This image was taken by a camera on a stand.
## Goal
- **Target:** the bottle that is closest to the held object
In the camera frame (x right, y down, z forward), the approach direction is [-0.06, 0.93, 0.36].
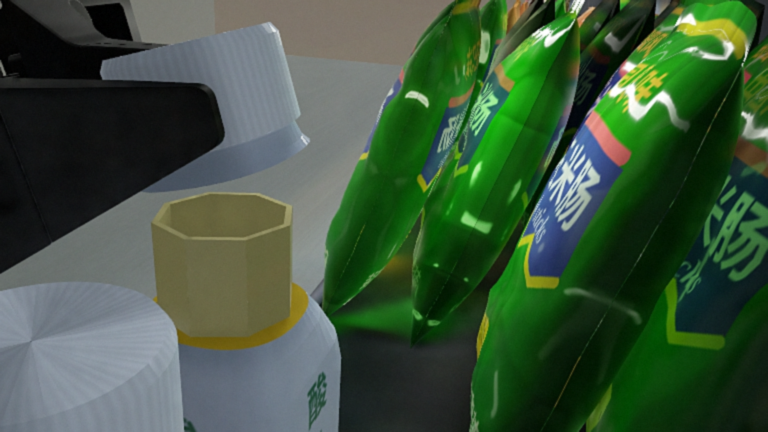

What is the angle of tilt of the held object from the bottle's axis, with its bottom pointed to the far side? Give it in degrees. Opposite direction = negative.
-5
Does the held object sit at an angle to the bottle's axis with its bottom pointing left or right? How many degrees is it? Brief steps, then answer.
Bottom at (226, 161)
20 mm back along its center line: (198, 71)
If it were straight, that would be at (223, 69)
The difference has a component of 25.5 px left
At about 4.97 px/mm, that's 25.5 / 4.97 = 5.1 mm
Its rear end leans asin(5.1 / 20) = 15° that way, so its bottom points right
Answer: Right, 15 degrees
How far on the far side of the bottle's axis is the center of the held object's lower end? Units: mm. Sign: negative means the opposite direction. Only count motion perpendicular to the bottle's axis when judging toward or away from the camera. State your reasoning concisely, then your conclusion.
Bottom at (226, 161), bottle at (225, 213)
Gap along the axis ≈ 11.2 mm
Pushed straight on, it lands at (228, 209)
Its miss has a component of 4.1 px to the far side
Scale that way ≈ 1.58 px/mm
Offset = 4.1 / 1.58 = 2.6 mm
Answer: +2.6
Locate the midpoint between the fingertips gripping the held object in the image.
(257, 96)
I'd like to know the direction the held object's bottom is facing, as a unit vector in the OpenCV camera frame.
[0.21, 0.92, 0.33]
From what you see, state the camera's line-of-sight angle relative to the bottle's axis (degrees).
69 degrees
